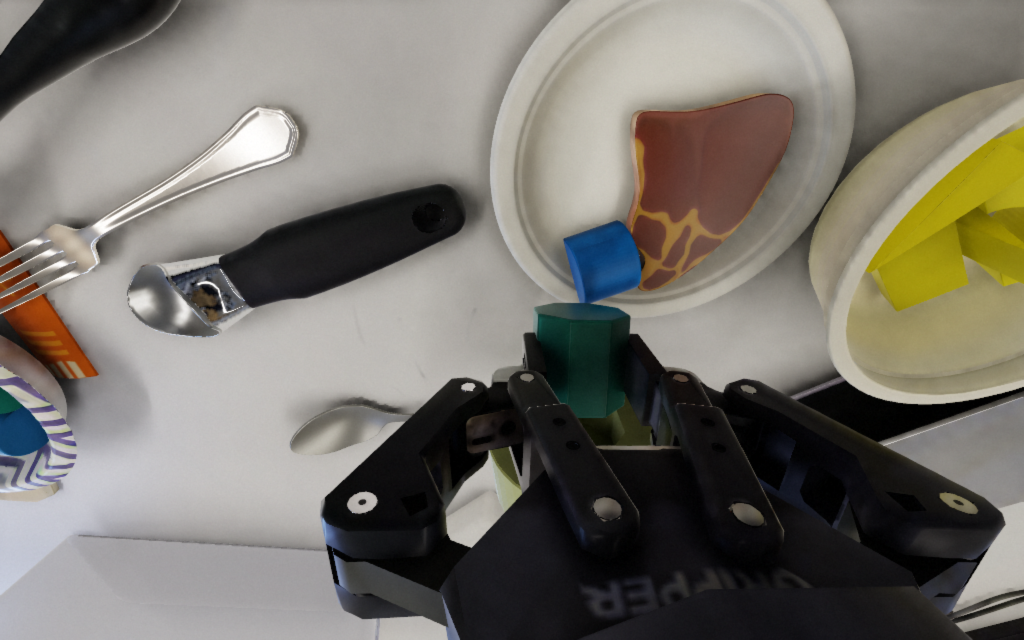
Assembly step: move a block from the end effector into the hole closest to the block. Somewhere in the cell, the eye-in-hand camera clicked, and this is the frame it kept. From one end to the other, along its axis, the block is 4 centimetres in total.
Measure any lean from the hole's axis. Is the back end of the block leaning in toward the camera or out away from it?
away

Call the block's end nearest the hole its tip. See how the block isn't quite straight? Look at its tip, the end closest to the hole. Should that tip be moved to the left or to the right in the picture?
Right
